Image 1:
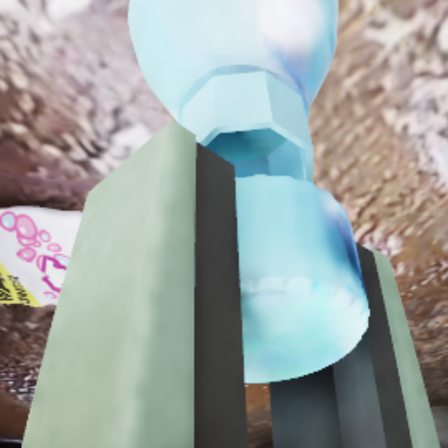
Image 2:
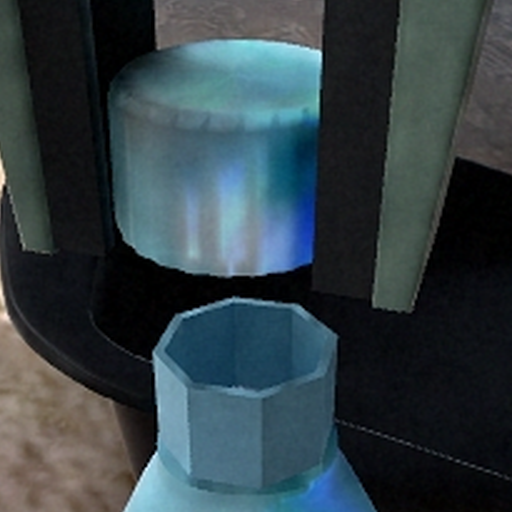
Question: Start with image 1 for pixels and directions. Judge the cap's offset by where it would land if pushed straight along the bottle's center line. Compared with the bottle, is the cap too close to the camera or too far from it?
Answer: Too close
